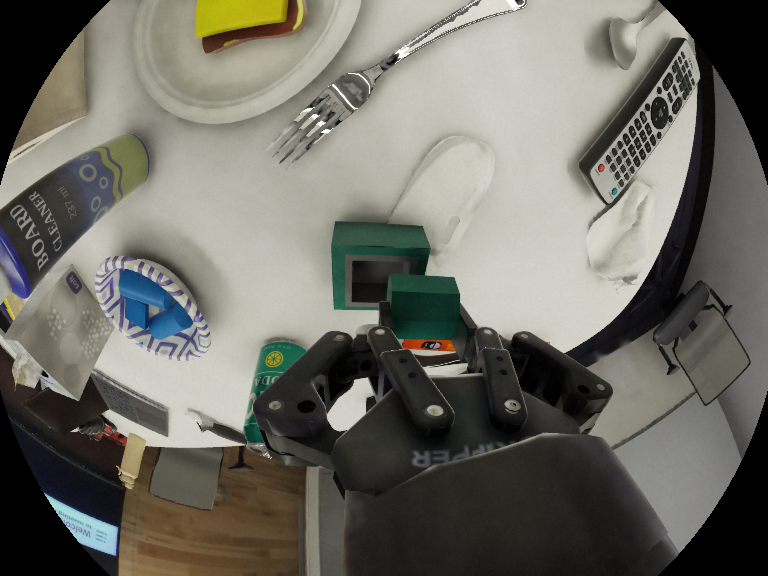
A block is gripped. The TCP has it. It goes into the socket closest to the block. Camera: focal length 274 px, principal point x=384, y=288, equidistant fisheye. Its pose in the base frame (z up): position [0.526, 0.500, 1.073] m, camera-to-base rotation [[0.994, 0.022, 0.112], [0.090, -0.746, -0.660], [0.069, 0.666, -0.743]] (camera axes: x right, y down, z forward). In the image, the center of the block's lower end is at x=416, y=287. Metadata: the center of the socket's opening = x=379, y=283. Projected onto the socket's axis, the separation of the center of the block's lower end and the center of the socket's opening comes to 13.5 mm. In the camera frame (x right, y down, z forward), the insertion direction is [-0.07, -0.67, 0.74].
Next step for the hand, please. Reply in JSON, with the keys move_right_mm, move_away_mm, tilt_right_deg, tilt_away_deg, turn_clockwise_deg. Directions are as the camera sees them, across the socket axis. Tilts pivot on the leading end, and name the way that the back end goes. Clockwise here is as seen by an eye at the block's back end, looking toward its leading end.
{"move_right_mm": -25.4, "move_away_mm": 2.4, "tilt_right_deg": 3, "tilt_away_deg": 2, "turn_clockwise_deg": 1}
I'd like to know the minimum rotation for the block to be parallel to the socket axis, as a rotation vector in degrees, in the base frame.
[2, 3, 0]
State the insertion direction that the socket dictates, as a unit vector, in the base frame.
[0.00, 0.00, -1.00]
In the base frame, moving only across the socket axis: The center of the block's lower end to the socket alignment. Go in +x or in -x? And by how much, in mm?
24.0 mm -x
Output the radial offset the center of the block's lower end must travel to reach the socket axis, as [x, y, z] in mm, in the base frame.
[-24.0, -8.5, 0.0]
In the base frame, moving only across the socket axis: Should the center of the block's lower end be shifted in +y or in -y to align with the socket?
-y
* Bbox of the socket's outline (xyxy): [351, 260, 411, 303]
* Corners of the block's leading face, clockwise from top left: x=388, y=275, x=447, y=278, x=441, y=299, x=386, y=296
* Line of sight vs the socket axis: 41 degrees
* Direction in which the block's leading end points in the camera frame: [-0.02, -0.64, 0.77]
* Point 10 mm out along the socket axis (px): x=380, y=292
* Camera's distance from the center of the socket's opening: 20.0 cm
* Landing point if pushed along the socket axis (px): x=413, y=275
